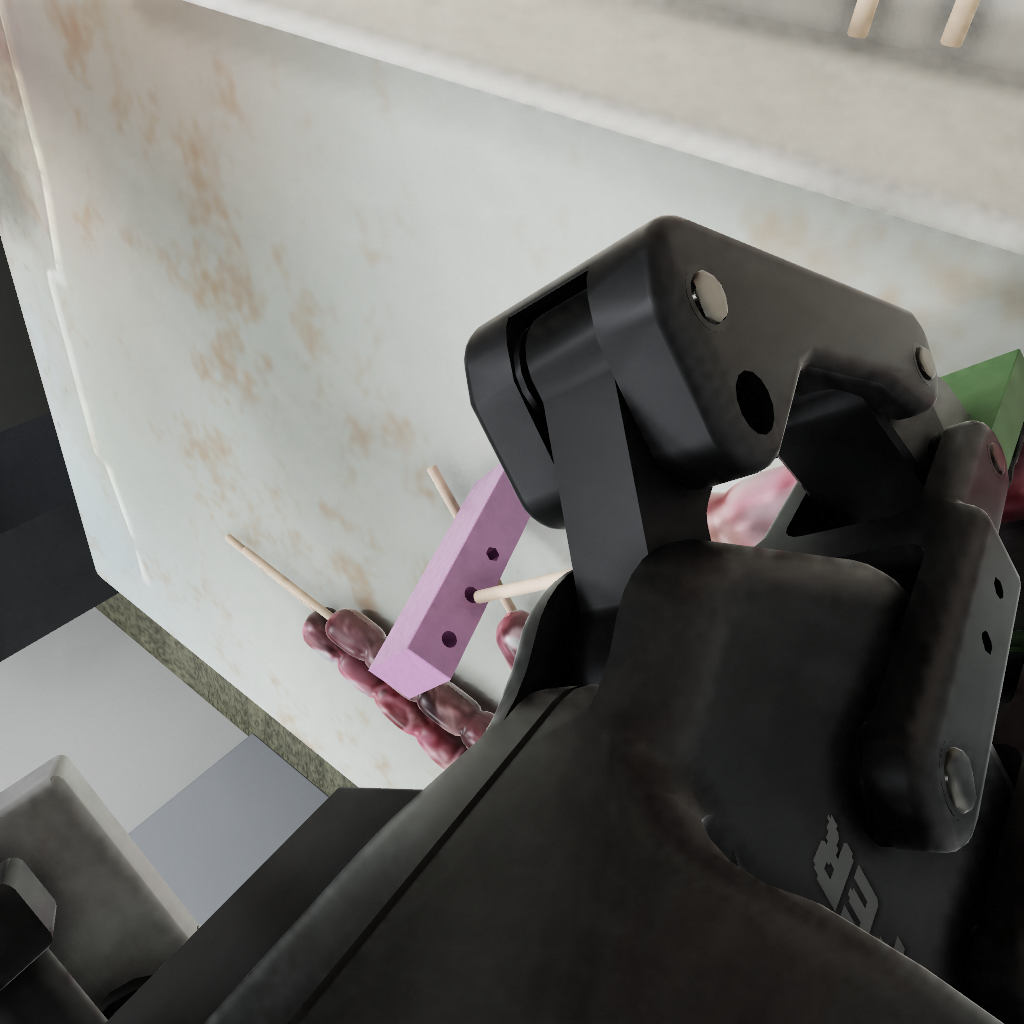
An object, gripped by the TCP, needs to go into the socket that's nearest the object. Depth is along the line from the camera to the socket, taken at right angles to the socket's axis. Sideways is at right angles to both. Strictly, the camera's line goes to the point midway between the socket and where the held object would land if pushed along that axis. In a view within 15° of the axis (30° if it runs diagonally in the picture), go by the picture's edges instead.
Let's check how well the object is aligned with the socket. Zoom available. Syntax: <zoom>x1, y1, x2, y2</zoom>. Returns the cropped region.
<zoom>430, 560, 530, 660</zoom>
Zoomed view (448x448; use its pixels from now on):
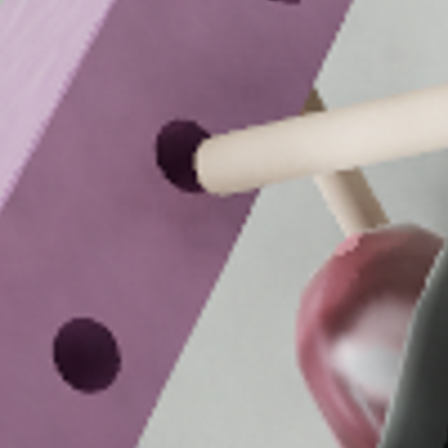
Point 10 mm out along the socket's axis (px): (260, 112)
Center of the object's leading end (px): (213, 167)
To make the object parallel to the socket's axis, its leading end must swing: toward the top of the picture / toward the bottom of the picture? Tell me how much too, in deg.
10° down
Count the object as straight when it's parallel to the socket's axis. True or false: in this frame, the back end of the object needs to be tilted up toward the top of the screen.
True
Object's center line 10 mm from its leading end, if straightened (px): (287, 123)
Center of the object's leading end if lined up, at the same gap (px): (207, 144)
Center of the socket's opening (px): (187, 156)
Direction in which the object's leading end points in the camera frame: [-0.65, 0.23, 0.73]
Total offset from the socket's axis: 1.7 mm
